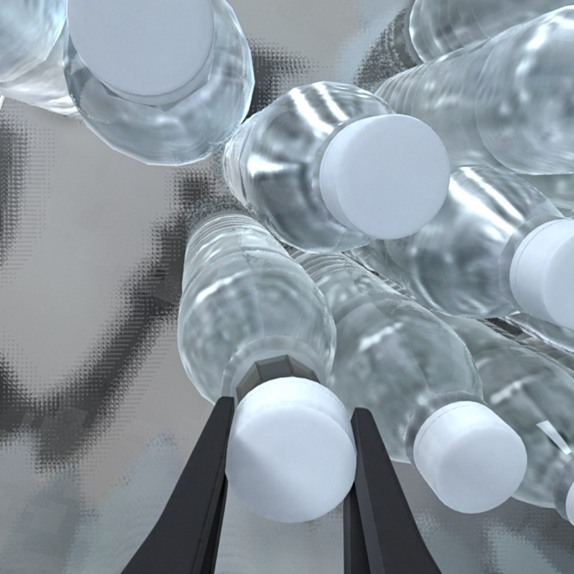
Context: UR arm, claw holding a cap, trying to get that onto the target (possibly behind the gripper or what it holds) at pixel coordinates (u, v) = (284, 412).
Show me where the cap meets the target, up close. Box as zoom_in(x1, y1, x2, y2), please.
zoom_in(190, 350, 380, 540)
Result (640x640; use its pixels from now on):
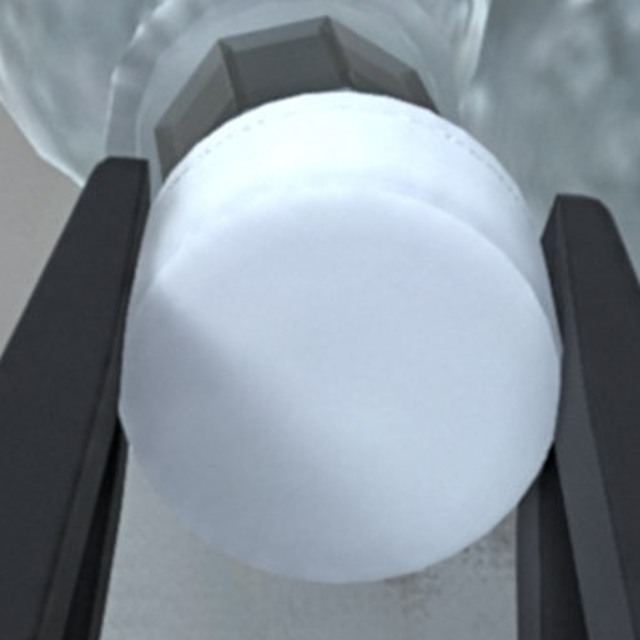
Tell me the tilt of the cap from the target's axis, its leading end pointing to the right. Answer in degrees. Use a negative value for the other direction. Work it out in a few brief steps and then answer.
Leading end at (339, 279)
10 mm back along its center line: (339, 357)
If it were straight, that would be at (367, 361)
The difference has a component of 25.2 px to the left
At about 15.63 px/mm, that's 25.2 / 15.63 = 1.6 mm
Its tail end leans asin(1.6 / 10) = 9° that way, so its leading end points to the right
Answer: 9
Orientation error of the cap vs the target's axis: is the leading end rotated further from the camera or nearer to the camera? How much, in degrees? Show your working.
Leading end at (339, 279)
10 mm back along its center line: (339, 357)
If it were straight, that would be at (367, 361)
The difference has a component of 11.8 px nearer to the camera
At about 13.44 px/mm, that's 11.8 / 13.44 = 0.9 mm
Its tail end leans asin(0.9 / 10) = 5° that way, so its leading end points further from the camera
Answer: further, 5 degrees
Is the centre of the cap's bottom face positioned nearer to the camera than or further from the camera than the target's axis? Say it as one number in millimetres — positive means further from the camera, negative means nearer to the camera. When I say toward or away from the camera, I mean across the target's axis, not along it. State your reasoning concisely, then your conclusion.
Leading end at (339, 279), target at (316, 211)
Gap along the axis ≈ 8.8 mm
Pushed straight on, it lands at (318, 218)
Its miss has a component of 7.0 px further from the camera
Scale that way ≈ 11.87 px/mm
Offset = 7.0 / 11.87 = 0.6 mm
Answer: 0.6
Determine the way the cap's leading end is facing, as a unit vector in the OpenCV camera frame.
[0.01, -0.21, 0.98]
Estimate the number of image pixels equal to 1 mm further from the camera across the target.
11.9
